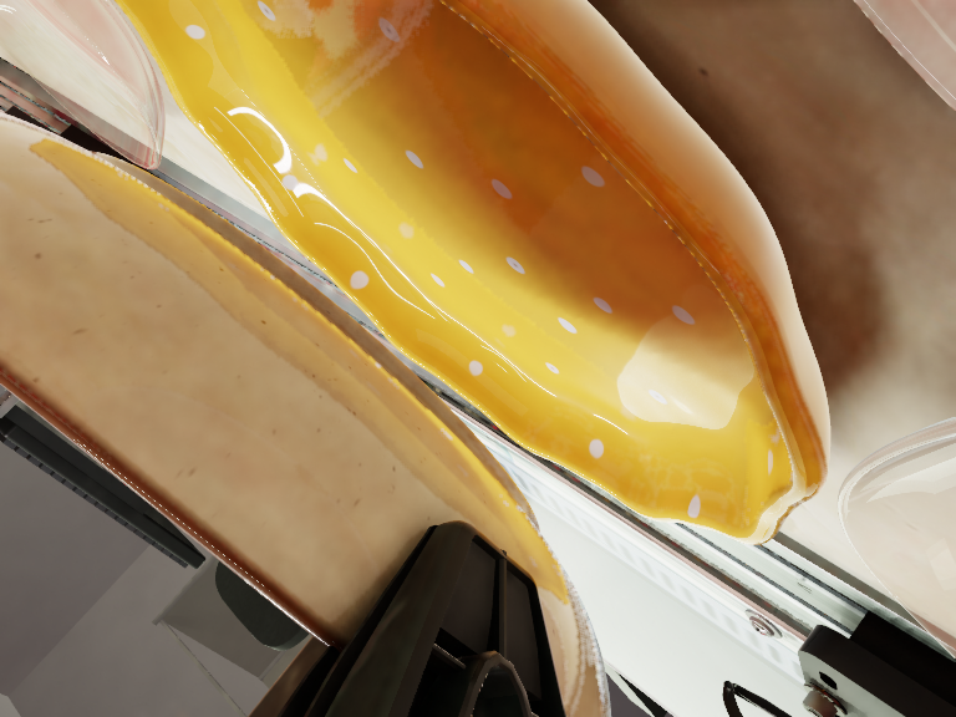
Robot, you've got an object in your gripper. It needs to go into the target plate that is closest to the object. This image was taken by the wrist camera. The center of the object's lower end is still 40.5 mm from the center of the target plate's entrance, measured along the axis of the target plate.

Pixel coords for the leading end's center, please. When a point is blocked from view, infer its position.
(307, 366)

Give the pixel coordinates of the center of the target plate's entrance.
(426, 251)

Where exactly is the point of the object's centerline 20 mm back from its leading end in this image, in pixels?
(235, 450)

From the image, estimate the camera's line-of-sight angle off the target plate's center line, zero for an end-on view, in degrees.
74

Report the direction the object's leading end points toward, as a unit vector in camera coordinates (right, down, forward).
[0.60, -0.75, 0.28]

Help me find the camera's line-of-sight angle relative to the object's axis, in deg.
80

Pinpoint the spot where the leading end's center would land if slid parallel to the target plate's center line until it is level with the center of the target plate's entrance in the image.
(449, 214)

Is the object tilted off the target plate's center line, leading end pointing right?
no

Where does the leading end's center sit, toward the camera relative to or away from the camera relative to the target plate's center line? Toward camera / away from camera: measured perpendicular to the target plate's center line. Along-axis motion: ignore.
toward

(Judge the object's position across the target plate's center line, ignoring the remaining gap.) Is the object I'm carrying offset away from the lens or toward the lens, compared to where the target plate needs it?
It's offset toward the lens.

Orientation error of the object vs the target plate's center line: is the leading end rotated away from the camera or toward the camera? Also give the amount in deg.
3° away

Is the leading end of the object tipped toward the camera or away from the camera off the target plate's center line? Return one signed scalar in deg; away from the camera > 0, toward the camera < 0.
3
